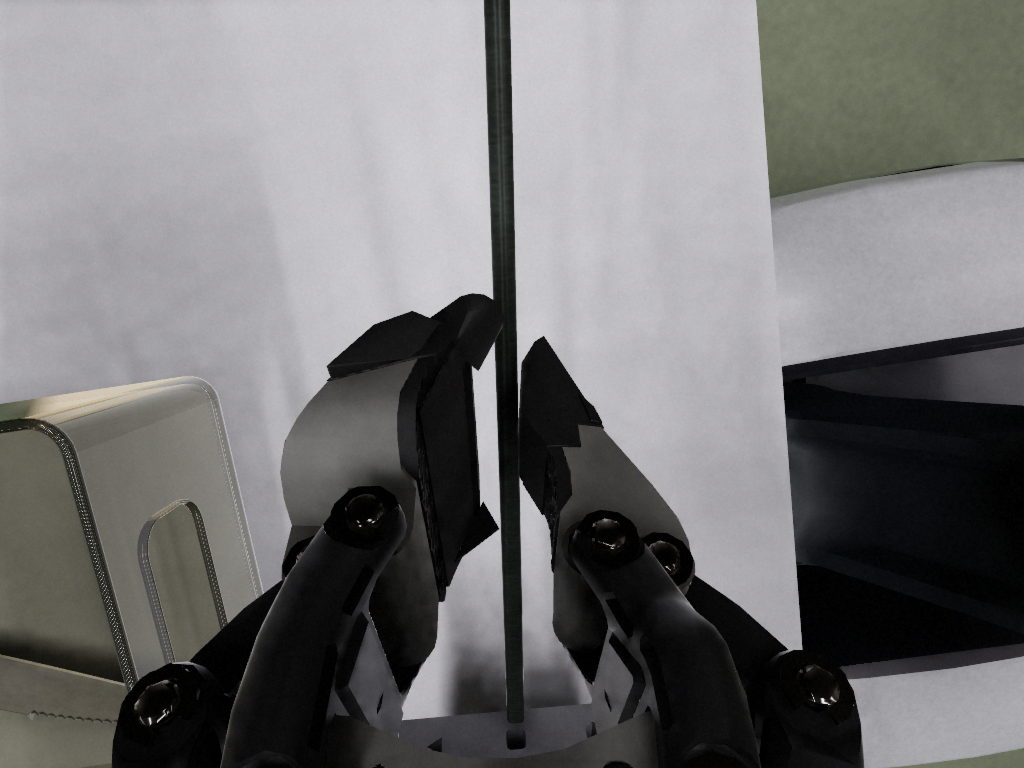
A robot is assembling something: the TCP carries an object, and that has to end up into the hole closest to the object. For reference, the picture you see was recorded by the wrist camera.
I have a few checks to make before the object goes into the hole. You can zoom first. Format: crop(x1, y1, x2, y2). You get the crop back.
crop(460, 668, 560, 768)
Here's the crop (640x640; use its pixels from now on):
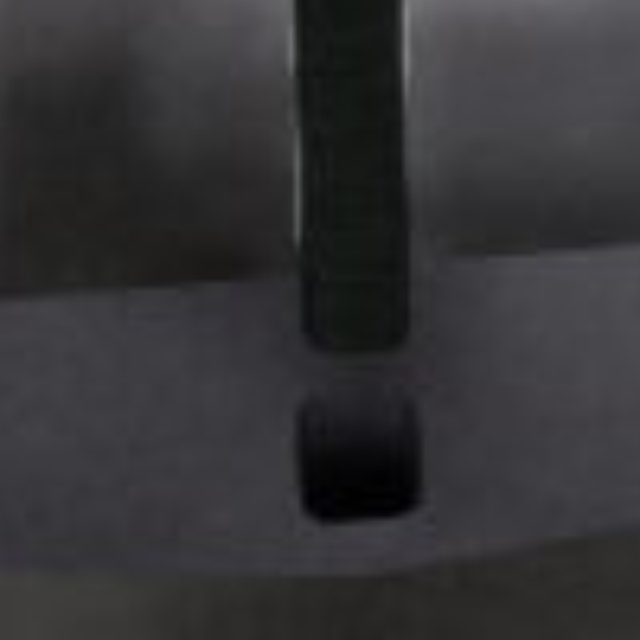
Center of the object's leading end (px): (355, 313)
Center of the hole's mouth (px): (359, 454)
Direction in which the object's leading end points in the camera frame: [0.02, 0.88, 0.47]
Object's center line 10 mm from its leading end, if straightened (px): (351, 203)
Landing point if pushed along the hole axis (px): (356, 319)

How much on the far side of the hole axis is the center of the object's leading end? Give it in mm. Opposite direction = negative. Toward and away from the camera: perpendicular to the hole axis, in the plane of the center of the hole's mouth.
6.4

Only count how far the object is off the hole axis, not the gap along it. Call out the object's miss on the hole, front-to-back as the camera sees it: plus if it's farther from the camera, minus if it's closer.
+6.4 mm

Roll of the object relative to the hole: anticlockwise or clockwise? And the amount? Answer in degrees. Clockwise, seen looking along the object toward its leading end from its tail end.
3° clockwise

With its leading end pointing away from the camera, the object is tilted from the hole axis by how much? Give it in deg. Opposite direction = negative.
-4

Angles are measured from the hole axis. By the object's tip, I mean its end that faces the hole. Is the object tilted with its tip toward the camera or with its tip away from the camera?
It's tilted 4° with its tip toward the camera.
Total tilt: 4°
